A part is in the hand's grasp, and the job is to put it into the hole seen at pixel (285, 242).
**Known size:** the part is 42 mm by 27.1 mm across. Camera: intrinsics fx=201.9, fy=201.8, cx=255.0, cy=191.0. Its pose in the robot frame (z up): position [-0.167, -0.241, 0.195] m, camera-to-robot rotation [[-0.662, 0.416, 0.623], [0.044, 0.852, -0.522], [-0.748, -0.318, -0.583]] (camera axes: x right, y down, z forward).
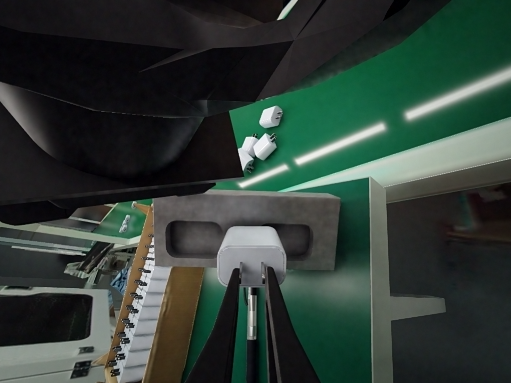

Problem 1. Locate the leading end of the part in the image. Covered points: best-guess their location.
[251, 242]
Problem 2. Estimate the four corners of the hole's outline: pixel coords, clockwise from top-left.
[257, 222], [314, 224], [311, 261], [256, 260]
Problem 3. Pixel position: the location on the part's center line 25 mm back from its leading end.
[251, 254]
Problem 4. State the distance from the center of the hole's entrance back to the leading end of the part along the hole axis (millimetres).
5.6
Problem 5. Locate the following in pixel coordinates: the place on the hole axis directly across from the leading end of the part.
[286, 245]
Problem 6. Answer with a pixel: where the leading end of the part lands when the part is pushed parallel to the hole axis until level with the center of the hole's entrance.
[251, 239]
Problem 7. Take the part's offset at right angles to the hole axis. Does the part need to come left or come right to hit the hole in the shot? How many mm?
Right, 26.9 mm
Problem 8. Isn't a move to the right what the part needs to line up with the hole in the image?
Yes
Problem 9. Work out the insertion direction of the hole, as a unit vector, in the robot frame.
[0.58, -0.62, -0.53]
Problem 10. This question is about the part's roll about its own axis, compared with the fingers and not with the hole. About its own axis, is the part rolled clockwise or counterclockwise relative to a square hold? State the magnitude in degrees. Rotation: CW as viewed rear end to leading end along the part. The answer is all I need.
2 degrees counterclockwise
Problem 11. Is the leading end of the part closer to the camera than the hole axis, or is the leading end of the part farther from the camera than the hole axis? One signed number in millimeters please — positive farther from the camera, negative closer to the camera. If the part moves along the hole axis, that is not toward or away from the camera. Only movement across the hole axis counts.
-8.3
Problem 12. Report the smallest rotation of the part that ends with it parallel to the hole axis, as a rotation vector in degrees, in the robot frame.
[-1, 0, -1]
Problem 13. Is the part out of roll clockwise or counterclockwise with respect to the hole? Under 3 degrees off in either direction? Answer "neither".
neither
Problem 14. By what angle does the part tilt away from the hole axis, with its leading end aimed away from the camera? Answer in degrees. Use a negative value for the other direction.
2
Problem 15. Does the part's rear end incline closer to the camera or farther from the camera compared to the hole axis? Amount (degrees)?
2 degrees closer
